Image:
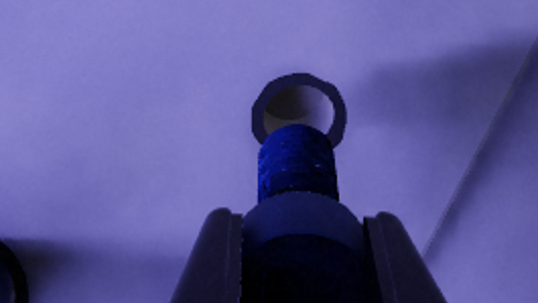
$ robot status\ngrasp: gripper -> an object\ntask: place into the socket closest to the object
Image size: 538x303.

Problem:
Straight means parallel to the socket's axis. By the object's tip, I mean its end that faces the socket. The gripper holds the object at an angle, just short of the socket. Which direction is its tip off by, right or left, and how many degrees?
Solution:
Right, 6 degrees
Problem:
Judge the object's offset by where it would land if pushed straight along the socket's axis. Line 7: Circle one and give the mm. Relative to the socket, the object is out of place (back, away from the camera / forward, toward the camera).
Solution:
Forward, toward the camera, 4 mm
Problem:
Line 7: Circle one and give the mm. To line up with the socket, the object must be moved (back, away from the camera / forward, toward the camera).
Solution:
Back, away from the camera, 4 mm
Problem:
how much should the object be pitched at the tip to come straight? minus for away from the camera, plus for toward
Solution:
+2°
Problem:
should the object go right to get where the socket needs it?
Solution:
yes
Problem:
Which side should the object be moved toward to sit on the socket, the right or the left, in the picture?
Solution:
right
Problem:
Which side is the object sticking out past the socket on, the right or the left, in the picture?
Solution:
left
